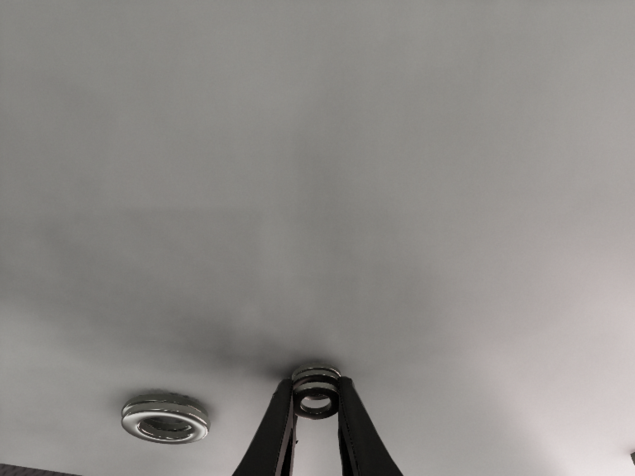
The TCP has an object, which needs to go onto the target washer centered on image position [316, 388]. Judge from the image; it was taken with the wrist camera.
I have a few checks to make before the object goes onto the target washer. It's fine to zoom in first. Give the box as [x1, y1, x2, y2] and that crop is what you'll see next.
[260, 340, 360, 440]
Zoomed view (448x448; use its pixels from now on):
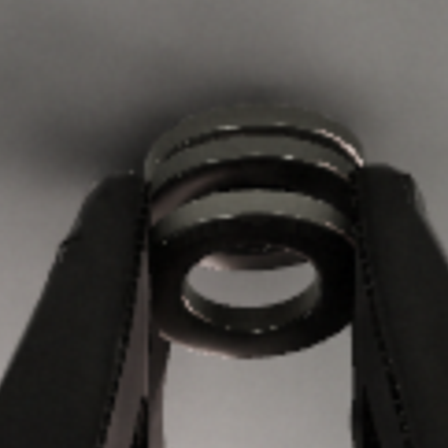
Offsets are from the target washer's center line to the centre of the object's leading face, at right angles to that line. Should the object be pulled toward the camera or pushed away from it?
pushed
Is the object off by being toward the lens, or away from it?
Toward the lens, 1.9 mm.
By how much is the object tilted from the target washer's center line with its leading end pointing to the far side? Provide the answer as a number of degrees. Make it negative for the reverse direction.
7
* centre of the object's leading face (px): (251, 265)
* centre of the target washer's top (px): (253, 219)
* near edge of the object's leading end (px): (249, 188)
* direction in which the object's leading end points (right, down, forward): [-0.03, -0.42, 0.90]
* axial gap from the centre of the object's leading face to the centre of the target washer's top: 4.4 mm
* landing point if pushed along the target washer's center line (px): (250, 208)
